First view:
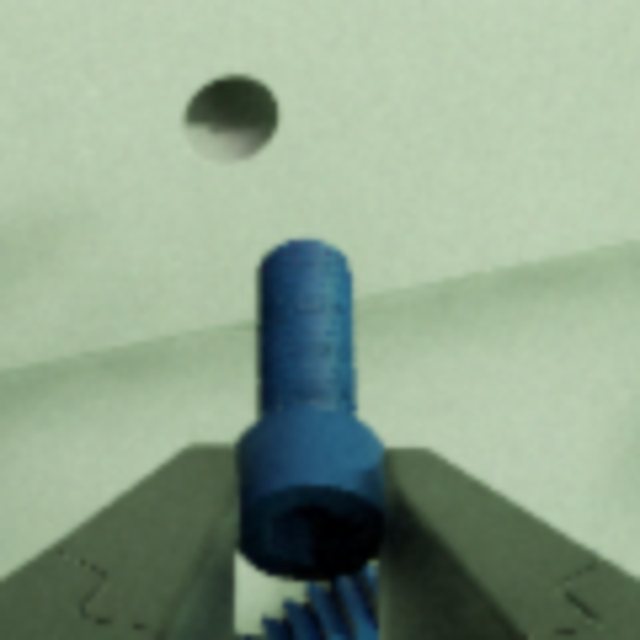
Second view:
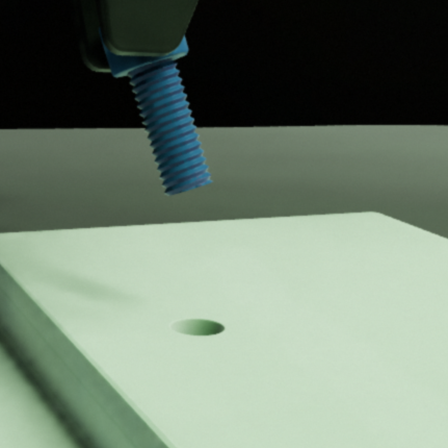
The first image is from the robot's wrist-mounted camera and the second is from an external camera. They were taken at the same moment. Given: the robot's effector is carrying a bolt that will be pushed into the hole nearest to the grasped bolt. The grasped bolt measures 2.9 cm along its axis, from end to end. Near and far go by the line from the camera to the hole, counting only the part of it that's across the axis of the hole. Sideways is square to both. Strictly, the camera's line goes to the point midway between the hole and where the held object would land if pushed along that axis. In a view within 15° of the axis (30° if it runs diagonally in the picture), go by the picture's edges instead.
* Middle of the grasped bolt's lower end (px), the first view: (304, 271)
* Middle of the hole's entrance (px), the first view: (230, 121)
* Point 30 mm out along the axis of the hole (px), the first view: (320, 282)
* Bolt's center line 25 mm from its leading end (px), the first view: (310, 500)
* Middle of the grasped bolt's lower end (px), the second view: (189, 189)
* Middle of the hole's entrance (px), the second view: (197, 326)
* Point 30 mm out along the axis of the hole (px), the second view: (206, 148)
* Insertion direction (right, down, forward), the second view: [-0.02, 0.94, 0.33]
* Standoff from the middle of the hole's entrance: 24 mm
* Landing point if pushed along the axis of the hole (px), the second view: (182, 328)
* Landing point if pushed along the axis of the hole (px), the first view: (236, 146)
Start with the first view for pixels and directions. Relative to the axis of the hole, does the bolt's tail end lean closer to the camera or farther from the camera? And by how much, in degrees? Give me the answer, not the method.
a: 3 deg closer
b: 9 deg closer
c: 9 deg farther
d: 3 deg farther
c
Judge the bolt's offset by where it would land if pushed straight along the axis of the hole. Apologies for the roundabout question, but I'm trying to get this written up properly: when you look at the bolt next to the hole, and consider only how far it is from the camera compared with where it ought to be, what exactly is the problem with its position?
It's too far from the camera
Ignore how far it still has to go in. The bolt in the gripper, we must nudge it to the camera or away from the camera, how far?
To the camera, 3 mm.
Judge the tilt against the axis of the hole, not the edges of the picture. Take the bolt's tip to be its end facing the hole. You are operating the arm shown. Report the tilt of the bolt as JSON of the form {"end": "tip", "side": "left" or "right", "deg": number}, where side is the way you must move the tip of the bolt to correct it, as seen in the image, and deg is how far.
{"end": "tip", "side": "left", "deg": 19}
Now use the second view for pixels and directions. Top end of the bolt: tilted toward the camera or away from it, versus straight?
Away
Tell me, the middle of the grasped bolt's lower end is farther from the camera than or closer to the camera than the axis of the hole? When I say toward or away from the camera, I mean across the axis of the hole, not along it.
Closer
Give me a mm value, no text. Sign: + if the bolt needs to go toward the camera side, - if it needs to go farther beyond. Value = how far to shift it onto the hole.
-1
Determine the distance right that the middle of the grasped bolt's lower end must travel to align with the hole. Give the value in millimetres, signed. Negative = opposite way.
2
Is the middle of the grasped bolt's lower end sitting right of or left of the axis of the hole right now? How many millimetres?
Left, 2 mm
